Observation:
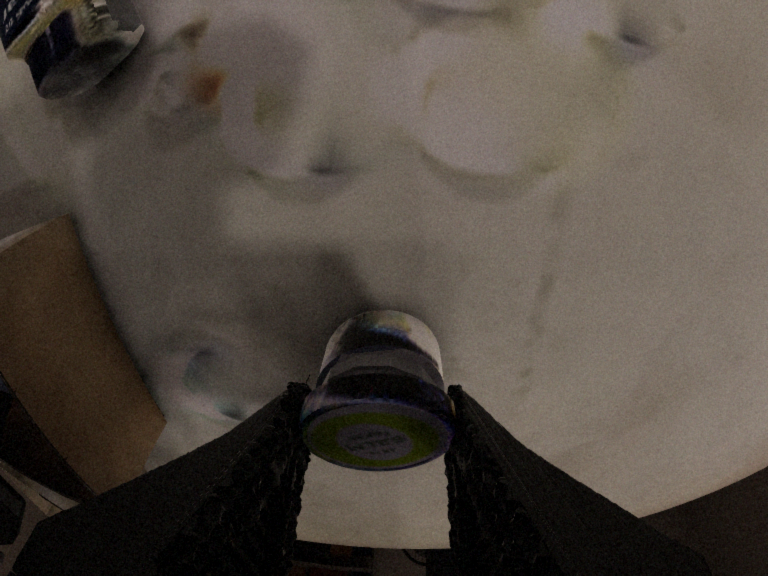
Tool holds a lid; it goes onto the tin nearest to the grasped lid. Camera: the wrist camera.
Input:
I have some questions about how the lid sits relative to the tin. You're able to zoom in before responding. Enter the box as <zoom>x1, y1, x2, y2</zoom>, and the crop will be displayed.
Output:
<zoom>260, 280, 480, 500</zoom>
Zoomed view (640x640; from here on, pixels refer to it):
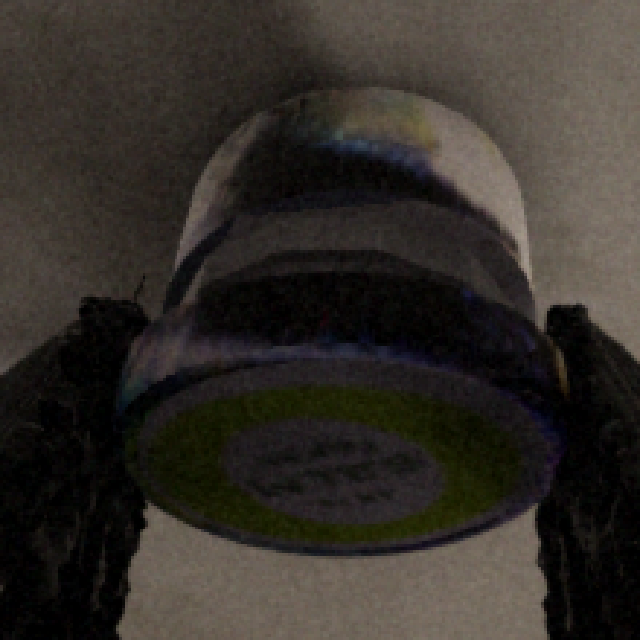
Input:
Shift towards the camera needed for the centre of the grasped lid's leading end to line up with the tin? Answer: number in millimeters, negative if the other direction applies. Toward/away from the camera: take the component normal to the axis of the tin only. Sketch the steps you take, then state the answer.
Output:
Leading end at (340, 407), tin at (343, 377)
Gap along the axis ≈ 8.7 mm
Pushed straight on, it lands at (345, 338)
Its miss has a component of 39.1 px closer to the camera
Scale that way ≈ 6.7 px/mm
Offset = 39.1 / 6.7 = 5.8 mm
Answer: -5.8
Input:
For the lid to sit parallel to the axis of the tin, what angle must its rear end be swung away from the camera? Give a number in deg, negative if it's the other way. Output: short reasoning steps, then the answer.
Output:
If it were straight, the lid would be seen about 51° from end-on
It's seen about 59° from end-on
Its rear end leans 59 - 51 = 8° farther from the camera, so its leading end points closer to the camera
Answer: -8
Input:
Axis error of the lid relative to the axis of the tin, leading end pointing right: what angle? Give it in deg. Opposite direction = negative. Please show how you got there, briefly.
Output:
Leading end at (340, 407)
10 mm back along its center line: (336, 505)
If it were straight, that would be at (333, 496)
The difference has a component of 2.9 px right
At about 11.89 px/mm, that's 2.9 / 11.89 = 0.2 mm
Its rear end leans asin(0.2 / 10) = 1° that way, so its leading end points left
Answer: -1
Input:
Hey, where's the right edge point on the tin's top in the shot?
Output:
(519, 386)
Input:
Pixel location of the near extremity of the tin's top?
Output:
(353, 247)
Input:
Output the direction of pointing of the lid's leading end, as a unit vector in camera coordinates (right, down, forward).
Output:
[0.02, -0.62, 0.79]
